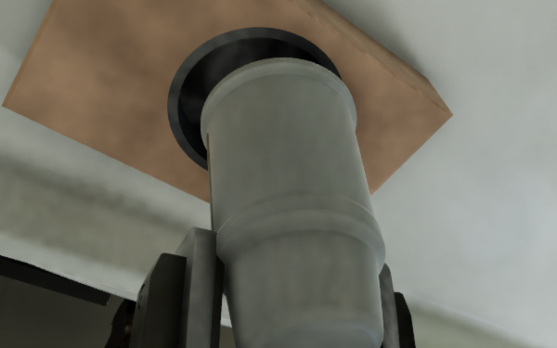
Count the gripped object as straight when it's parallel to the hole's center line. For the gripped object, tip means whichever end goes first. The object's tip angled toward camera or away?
toward
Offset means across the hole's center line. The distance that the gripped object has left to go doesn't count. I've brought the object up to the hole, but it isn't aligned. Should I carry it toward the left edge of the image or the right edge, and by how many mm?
The left edge, 5.7 mm
